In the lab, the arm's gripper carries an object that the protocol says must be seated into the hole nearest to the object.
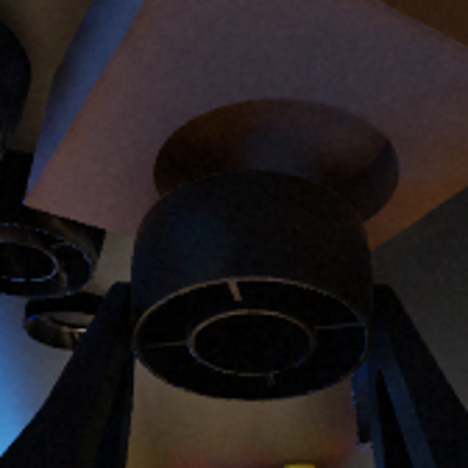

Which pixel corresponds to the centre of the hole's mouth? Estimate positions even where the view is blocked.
(275, 181)
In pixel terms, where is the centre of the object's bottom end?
(250, 247)
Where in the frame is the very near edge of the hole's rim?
(277, 98)
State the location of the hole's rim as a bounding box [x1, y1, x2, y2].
[154, 98, 399, 245]
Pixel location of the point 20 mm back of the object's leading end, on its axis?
(251, 333)
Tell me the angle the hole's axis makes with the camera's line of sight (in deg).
53.8°
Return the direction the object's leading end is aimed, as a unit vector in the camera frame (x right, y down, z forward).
[0.01, -0.74, 0.68]
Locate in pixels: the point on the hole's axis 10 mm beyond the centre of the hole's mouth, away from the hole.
(276, 223)
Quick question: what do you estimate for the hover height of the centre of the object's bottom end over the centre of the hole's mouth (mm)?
9.9 mm
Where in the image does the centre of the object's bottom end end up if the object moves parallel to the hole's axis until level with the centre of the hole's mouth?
(251, 207)
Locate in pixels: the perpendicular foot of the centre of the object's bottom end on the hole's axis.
(276, 223)
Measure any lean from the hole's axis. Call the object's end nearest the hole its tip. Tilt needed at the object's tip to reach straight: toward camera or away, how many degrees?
Toward, 7.0°
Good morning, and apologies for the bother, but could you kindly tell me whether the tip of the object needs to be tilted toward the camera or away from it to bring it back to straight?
Toward
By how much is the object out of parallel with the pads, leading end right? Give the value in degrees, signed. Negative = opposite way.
-0.2
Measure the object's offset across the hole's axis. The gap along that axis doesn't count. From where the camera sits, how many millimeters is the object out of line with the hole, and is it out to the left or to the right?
5.0 mm, to the left
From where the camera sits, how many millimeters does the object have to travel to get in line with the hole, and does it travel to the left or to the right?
5.0 mm, to the right
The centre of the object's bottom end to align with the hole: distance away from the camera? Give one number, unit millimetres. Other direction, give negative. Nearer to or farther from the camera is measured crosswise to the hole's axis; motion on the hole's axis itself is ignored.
-9.1
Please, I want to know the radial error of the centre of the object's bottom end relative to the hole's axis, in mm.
10.4 mm
